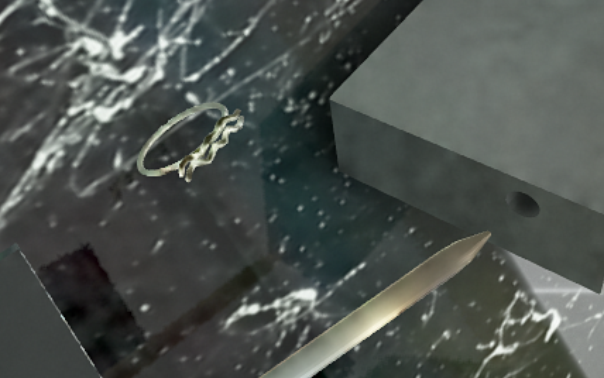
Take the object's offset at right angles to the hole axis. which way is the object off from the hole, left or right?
left
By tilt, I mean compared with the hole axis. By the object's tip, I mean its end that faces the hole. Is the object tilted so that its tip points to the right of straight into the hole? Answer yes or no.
yes
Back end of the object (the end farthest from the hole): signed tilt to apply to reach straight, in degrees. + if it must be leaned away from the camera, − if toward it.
2°
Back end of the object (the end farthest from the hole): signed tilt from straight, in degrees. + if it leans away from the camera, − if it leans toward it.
-2°
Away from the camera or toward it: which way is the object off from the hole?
away
